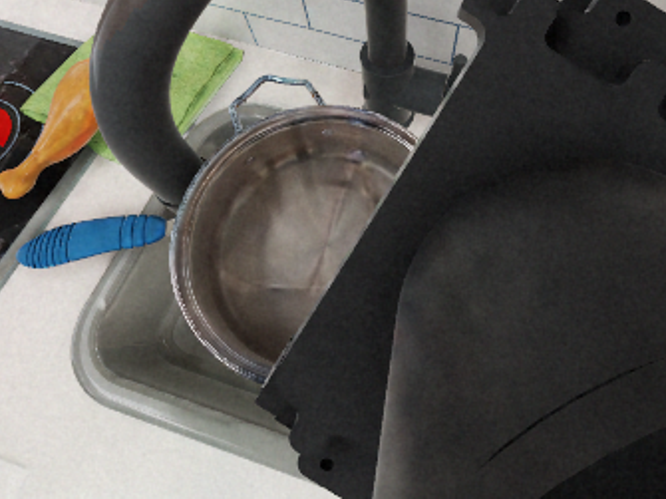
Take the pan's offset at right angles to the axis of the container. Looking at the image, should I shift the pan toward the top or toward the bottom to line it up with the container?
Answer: Shift it toward the top of the image.
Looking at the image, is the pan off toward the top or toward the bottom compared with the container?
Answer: It's off toward the bottom of the image.
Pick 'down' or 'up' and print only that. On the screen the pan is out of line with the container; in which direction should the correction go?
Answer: up
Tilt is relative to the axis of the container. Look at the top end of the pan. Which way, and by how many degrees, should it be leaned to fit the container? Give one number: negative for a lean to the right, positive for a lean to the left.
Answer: +4.5°
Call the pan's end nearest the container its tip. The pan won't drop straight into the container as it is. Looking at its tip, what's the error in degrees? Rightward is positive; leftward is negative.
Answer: -4.5°
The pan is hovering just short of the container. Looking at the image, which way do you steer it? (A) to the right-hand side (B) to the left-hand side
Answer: B
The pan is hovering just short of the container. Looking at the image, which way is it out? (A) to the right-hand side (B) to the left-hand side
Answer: A
